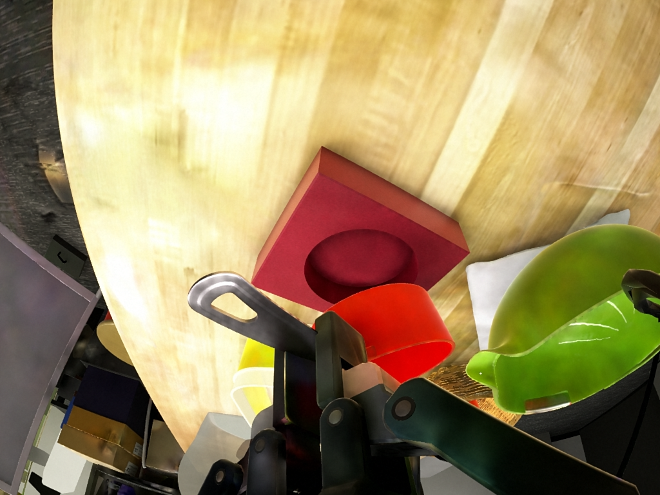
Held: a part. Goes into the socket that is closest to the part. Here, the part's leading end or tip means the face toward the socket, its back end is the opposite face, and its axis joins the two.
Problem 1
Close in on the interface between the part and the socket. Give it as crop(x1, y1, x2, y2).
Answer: crop(260, 130, 490, 360)
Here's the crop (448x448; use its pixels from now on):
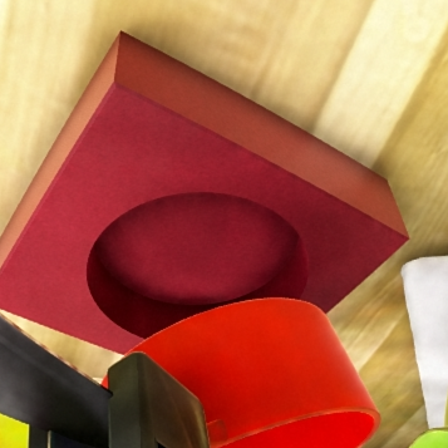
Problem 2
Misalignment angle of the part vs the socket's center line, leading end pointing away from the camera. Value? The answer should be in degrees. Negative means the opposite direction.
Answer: -10
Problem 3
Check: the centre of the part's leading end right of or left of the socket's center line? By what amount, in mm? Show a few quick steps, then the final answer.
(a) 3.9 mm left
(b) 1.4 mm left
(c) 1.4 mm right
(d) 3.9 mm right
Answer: Leading end at (214, 367), socket at (198, 279)
Gap along the axis ≈ 36.3 mm
Pushed straight in, it lands at (209, 276)
Its miss has a component of 11.8 px right
Scale that way ≈ 3.06 px/mm
Offset = 11.8 / 3.06 = 3.9 mm
Answer: d
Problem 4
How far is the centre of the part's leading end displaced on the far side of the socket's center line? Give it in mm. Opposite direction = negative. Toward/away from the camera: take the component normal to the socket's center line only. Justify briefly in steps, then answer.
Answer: Leading end at (214, 367), socket at (198, 279)
Gap along the axis ≈ 36.3 mm
Pushed straight in, it lands at (209, 276)
Its miss has a component of 2.5 px closer to the camera
Scale that way ≈ 2.11 px/mm
Offset = 2.5 / 2.11 = 1.2 mm
Answer: -1.2
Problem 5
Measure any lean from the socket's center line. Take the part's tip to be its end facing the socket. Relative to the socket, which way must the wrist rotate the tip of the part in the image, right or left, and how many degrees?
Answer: Right, 16 degrees
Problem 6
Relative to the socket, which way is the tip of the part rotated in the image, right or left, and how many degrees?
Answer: Left, 16 degrees
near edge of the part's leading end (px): (220, 303)
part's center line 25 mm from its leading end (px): (243, 444)
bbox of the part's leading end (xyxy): [96, 295, 326, 421]
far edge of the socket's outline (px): (201, 347)
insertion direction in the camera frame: [0.04, -0.67, 0.74]
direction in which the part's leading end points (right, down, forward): [-0.26, -0.75, 0.61]
